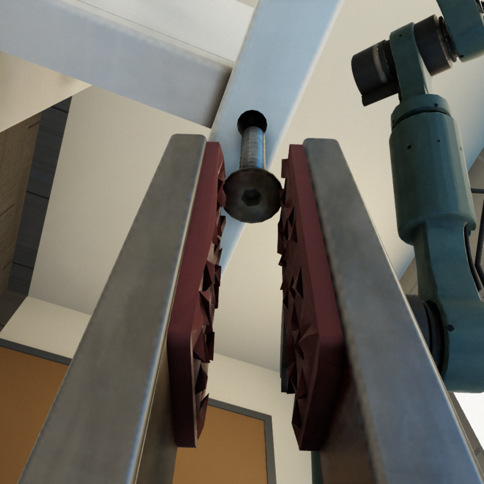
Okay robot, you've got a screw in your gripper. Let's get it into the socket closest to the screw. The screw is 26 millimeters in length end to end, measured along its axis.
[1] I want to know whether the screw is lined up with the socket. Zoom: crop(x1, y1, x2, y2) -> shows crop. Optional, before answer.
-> crop(170, 60, 320, 210)
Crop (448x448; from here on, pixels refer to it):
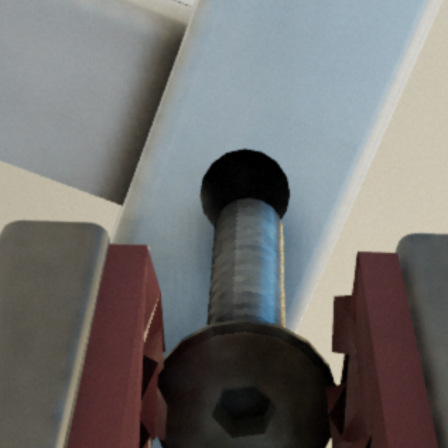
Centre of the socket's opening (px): (244, 194)
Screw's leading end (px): (248, 228)
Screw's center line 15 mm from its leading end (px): (246, 323)
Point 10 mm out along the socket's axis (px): (245, 234)
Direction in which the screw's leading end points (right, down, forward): [0.03, -0.58, 0.82]
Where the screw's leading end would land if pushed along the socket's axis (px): (248, 215)
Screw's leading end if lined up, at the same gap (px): (245, 206)
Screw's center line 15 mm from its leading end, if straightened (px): (250, 297)
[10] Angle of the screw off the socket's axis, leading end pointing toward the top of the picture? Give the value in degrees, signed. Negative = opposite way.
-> +6
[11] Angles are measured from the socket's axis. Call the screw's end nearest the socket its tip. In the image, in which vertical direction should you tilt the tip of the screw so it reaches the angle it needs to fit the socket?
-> Down
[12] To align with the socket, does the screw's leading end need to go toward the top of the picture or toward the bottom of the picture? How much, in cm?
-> Up, 0.15 cm
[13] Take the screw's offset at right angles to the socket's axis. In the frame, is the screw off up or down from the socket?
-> down
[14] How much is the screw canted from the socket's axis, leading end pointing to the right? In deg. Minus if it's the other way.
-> +1
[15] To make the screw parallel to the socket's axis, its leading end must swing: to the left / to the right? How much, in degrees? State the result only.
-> Left, 1°
